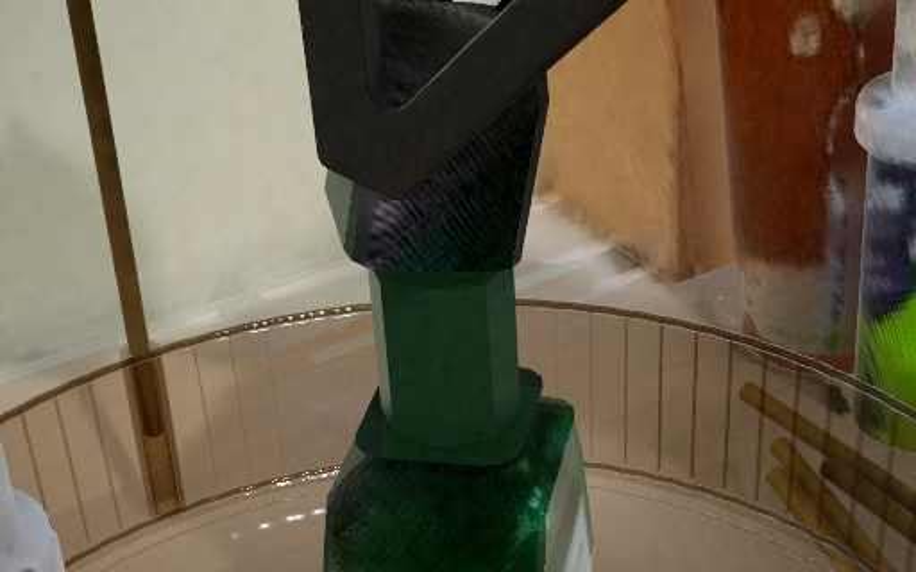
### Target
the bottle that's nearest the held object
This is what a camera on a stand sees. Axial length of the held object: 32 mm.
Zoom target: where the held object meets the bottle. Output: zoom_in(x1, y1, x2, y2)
zoom_in(280, 10, 640, 370)
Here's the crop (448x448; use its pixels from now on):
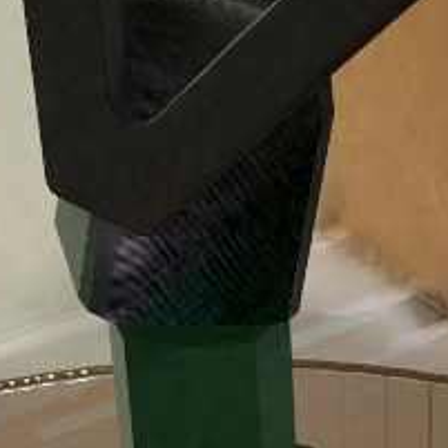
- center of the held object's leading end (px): [174, 260]
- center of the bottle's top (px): [197, 308]
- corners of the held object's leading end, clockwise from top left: [46, 198], [253, 202], [310, 325], [86, 324]
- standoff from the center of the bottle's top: 6.5 mm
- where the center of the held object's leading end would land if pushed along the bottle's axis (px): [178, 304]
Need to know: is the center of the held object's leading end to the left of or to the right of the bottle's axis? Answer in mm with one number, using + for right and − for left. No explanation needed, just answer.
-2.5
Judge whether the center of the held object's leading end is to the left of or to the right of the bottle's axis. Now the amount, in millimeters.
left, 2.5 mm
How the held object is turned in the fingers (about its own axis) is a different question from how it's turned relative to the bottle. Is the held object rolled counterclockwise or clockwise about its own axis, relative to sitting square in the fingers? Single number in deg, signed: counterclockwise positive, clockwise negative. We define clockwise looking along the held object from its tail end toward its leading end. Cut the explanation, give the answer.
31
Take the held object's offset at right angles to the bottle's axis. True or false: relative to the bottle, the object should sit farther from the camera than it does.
False
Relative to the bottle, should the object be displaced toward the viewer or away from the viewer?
Toward the viewer
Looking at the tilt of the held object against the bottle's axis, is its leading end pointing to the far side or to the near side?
far side
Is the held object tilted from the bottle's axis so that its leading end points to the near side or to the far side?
far side
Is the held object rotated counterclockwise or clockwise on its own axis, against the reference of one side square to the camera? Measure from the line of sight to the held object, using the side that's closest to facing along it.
counterclockwise
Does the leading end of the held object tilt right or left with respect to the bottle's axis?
left
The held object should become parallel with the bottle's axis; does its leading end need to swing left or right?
right
